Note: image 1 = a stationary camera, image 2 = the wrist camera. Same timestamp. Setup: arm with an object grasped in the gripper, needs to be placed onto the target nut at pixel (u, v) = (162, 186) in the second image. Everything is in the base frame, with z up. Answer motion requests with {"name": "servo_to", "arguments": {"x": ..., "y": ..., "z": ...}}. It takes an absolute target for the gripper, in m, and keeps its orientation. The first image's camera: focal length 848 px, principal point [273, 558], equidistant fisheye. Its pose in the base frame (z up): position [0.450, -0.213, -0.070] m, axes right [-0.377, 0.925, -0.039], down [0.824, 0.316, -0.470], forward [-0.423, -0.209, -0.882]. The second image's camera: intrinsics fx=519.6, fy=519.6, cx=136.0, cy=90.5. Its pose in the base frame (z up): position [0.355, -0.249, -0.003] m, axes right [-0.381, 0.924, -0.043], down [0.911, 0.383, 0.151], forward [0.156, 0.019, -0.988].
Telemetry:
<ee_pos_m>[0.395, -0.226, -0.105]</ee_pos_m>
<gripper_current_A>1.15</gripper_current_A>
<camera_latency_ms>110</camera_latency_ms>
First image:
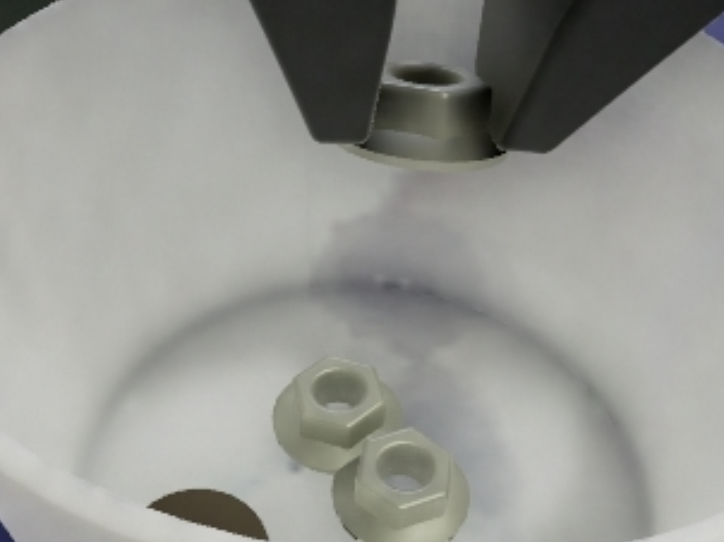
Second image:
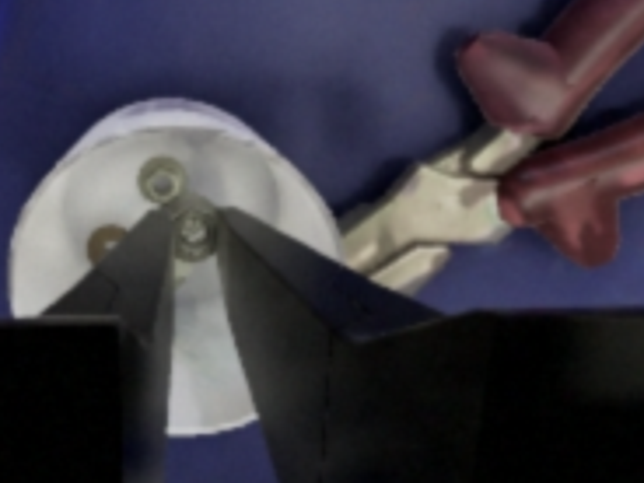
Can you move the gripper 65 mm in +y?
{"name": "servo_to", "arguments": {"x": 0.395, "y": -0.161, "z": -0.105}}
